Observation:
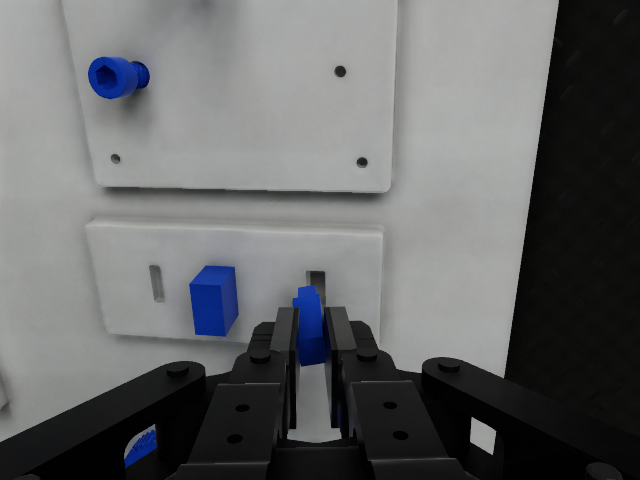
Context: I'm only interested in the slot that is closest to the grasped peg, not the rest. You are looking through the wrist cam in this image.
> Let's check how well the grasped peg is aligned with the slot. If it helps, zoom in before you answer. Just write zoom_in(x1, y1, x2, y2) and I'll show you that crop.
zoom_in(260, 260, 390, 390)
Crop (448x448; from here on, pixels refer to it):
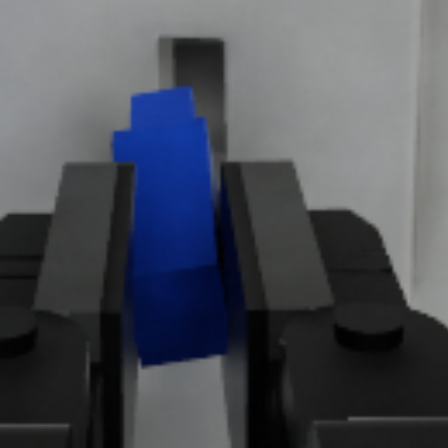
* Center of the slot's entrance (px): (192, 118)
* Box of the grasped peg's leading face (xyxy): [130, 85, 220, 246]
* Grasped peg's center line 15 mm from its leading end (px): (177, 245)
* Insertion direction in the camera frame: [0.14, -0.35, 0.92]
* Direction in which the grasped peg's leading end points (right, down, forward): [-0.03, -0.37, 0.93]
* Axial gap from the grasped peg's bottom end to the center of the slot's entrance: 1.2 cm
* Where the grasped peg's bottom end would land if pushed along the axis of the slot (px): (193, 116)
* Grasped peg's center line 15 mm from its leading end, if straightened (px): (151, 243)

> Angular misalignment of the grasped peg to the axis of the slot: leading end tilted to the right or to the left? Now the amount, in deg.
9.4 degrees left

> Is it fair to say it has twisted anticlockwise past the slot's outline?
Yes

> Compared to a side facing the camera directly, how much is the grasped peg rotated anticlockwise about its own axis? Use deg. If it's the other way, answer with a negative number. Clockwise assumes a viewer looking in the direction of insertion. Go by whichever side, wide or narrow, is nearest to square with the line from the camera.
8.9

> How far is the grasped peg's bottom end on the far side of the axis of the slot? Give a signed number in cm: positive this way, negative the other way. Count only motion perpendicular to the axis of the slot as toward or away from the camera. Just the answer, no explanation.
0.0

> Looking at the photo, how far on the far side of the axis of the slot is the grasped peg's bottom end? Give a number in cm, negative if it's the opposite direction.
0.0

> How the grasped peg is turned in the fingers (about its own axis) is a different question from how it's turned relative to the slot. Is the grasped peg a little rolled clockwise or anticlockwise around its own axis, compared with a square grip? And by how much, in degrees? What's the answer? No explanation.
9.6 degrees anticlockwise
